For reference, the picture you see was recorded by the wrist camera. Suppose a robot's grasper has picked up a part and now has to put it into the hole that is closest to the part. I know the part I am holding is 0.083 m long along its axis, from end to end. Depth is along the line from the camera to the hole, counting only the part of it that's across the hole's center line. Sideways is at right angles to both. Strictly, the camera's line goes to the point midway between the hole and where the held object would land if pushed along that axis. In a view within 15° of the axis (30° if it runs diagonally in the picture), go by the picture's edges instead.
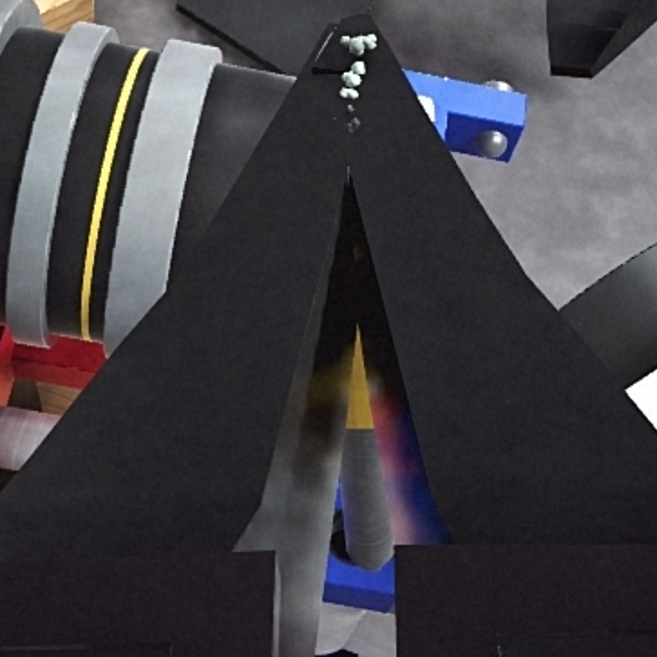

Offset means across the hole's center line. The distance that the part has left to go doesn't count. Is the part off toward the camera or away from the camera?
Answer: toward the camera

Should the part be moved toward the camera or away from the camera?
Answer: away from the camera

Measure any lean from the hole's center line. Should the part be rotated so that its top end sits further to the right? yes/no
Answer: yes

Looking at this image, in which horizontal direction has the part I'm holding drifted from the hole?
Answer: To the right.
